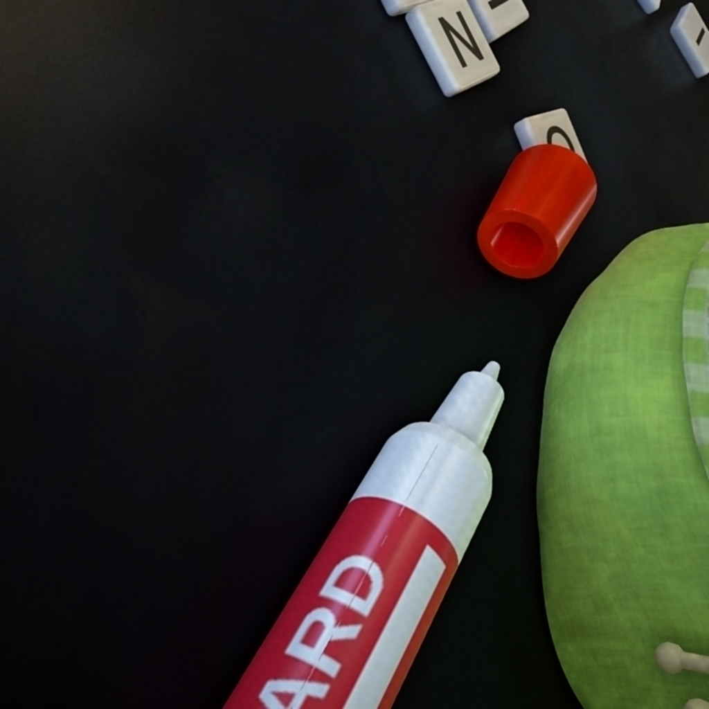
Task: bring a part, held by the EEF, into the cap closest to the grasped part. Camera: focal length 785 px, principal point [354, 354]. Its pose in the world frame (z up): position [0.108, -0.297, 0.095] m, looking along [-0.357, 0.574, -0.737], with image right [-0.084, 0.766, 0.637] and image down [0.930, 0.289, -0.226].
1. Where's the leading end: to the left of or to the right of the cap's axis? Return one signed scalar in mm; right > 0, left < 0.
6.9

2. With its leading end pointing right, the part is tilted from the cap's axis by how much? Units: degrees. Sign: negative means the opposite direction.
1

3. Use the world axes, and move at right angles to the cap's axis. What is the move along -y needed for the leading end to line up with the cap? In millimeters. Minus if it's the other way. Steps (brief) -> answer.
Move right ≈ -6.9 mm, along [0.42, 0.73, 0.55]
Move to the far side ≈ -2.8 mm, along [0.27, 0.47, -0.84]
y: -6.9 × 0.73 + -2.8 × 0.47 = -6.4 mm
Answer: 6.4

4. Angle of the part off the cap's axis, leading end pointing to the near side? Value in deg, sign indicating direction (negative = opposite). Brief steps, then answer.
If it were straight, the part would be seen about 49° from end-on
It's seen about 48° from end-on
Its tail end leans 49 - 48 = 1° to the near side, so its leading end points to the far side
Answer: -1

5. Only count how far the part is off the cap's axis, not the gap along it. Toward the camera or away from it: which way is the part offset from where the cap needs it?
Away

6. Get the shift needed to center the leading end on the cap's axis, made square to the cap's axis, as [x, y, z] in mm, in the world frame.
[-3.7, -6.4, -1.4]

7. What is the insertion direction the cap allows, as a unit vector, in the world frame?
[-0.87, 0.50, 0.00]
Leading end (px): [494, 364]
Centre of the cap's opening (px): [516, 245]
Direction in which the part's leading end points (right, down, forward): [0.46, -0.65, 0.61]
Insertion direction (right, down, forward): [0.46, -0.66, 0.59]

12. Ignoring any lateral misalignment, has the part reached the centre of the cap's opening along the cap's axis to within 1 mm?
No
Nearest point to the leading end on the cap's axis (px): [464, 336]
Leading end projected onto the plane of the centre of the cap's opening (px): [543, 271]
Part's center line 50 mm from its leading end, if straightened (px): [364, 613]
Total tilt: 1°
